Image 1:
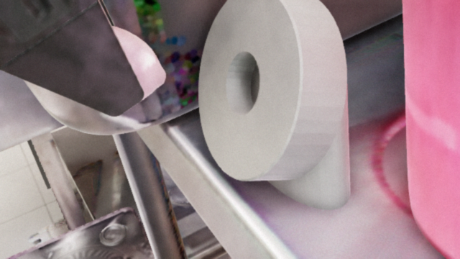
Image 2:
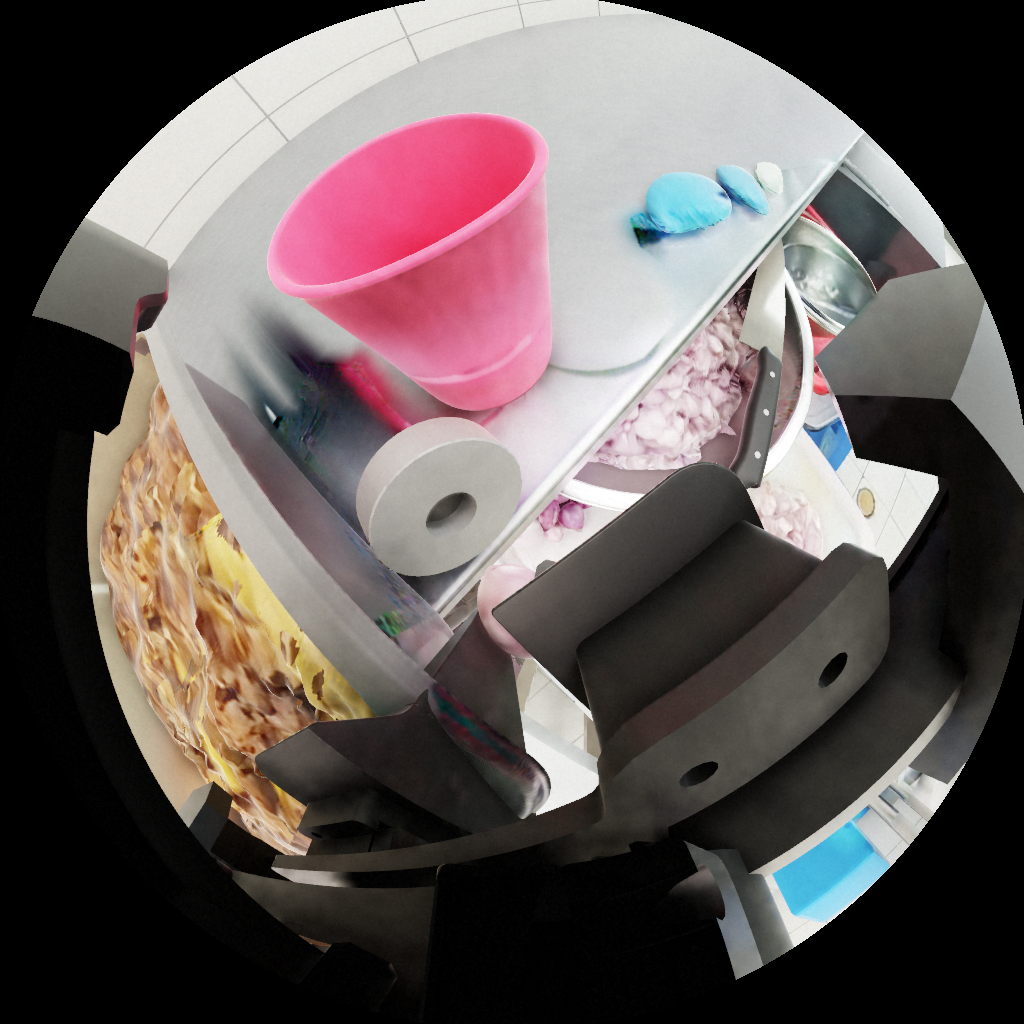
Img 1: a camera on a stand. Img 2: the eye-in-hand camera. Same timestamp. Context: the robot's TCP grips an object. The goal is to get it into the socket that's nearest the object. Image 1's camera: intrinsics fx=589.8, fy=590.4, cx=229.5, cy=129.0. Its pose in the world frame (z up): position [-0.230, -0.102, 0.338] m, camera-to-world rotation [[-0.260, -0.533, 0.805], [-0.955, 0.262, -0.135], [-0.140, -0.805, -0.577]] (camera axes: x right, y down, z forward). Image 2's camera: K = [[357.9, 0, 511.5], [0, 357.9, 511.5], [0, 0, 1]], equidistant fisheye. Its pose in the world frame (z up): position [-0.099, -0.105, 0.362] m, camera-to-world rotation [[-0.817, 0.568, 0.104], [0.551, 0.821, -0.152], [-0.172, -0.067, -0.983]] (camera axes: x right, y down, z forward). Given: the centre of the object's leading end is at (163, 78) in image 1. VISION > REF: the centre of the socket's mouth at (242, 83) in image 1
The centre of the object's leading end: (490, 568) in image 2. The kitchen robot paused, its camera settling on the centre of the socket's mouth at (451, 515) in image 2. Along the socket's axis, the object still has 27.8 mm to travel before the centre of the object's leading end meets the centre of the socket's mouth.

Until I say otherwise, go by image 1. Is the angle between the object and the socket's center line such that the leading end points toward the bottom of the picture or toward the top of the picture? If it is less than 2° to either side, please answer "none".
Down
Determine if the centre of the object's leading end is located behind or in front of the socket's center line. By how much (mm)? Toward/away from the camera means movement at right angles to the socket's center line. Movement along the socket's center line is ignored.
Behind, 0.4 mm
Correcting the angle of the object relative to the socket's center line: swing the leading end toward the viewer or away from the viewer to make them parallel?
Toward
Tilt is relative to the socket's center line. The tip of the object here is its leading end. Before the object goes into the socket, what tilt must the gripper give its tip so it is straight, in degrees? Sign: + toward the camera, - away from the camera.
+3°
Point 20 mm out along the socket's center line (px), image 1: (187, 79)
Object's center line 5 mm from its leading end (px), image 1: (149, 75)
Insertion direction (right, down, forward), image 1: [0.86, 0.02, 0.51]
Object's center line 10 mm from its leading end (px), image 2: (505, 589)
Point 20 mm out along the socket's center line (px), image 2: (479, 552)
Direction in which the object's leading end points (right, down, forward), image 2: [-0.50, -0.55, 0.67]
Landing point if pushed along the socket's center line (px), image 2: (451, 516)
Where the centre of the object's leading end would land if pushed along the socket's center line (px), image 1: (241, 83)
